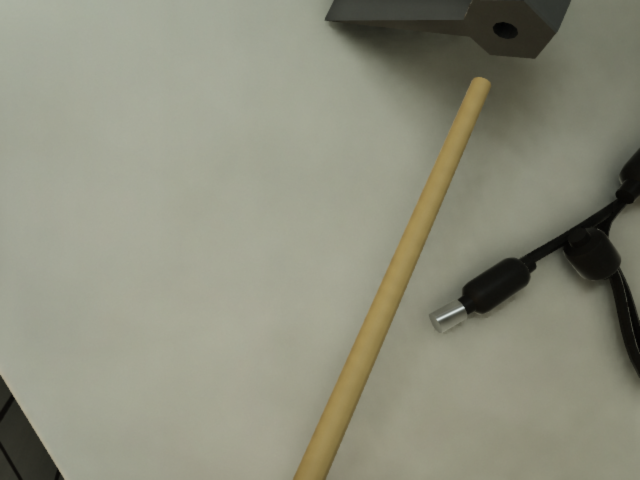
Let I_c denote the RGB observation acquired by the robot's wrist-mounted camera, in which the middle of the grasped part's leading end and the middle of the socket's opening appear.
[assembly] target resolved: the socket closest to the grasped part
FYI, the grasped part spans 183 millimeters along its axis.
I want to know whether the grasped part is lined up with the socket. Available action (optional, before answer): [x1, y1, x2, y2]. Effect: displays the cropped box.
[360, 0, 630, 270]
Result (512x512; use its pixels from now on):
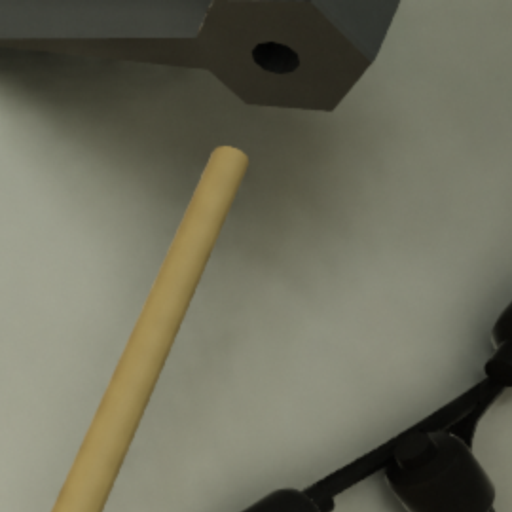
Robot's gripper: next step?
Swing the grasped part's rear end 5° further from the camera, pivoting on its leading end. Shift the grasped part 3.9 mm nearer to the camera. Then guide it straight in.
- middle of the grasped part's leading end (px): (230, 158)
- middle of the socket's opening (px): (275, 58)
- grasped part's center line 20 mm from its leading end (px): (166, 305)
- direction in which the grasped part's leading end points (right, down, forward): [0.42, -0.88, 0.20]
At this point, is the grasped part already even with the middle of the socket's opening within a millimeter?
no
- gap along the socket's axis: 11.0 mm
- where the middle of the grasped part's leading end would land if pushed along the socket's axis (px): (266, 77)
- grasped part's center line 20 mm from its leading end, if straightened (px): (162, 310)
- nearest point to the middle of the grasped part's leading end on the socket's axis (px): (238, 141)
